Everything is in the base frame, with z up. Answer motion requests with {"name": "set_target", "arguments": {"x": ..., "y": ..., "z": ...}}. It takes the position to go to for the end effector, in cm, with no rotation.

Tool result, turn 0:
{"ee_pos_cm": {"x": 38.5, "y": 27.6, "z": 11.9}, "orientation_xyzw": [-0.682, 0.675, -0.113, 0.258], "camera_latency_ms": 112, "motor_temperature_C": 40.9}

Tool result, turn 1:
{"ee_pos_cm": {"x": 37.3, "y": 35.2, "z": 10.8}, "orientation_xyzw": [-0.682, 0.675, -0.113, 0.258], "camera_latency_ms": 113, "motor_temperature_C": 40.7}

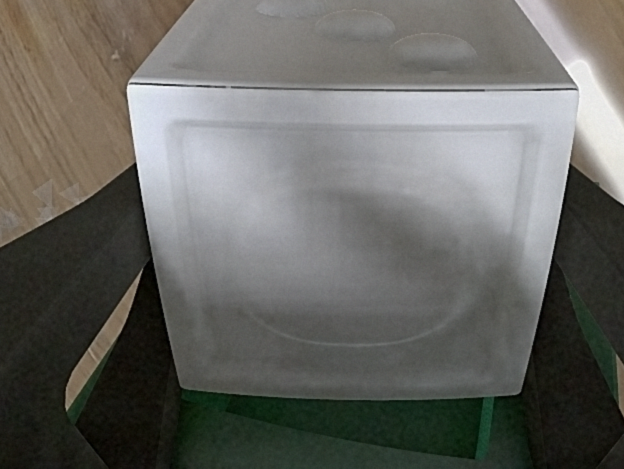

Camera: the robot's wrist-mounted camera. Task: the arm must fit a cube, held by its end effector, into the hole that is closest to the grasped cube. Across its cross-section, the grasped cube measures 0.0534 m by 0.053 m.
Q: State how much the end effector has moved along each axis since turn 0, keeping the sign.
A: {"x": -1.2, "y": 7.6, "z": -1.1}

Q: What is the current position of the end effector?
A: {"x": 37.3, "y": 35.2, "z": 10.8}

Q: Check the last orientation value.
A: [-0.682, 0.675, -0.113, 0.258]
